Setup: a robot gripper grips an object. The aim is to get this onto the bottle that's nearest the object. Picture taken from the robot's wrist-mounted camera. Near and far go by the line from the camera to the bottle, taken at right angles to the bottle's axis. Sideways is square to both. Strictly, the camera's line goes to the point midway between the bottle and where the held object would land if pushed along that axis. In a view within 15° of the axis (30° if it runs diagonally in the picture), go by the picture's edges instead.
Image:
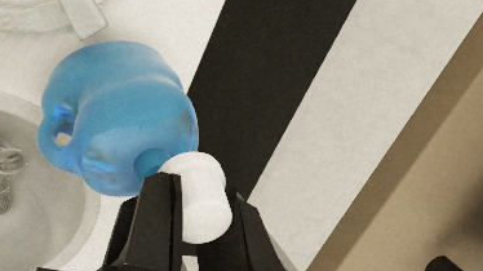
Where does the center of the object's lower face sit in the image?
[188, 179]
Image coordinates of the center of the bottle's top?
[160, 182]
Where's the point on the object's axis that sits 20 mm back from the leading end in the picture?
[200, 216]
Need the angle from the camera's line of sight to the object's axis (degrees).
41°
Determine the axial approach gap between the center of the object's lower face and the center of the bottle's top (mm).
2.3 mm
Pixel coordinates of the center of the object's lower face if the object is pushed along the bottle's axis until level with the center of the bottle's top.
[186, 175]
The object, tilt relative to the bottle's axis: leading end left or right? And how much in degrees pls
Right, 9°
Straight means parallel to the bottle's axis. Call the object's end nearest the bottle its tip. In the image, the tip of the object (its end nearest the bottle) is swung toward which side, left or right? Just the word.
right
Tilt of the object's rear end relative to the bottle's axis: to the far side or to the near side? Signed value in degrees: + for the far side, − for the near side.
2
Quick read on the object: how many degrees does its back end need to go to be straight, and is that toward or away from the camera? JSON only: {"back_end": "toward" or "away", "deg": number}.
{"back_end": "toward", "deg": 2}
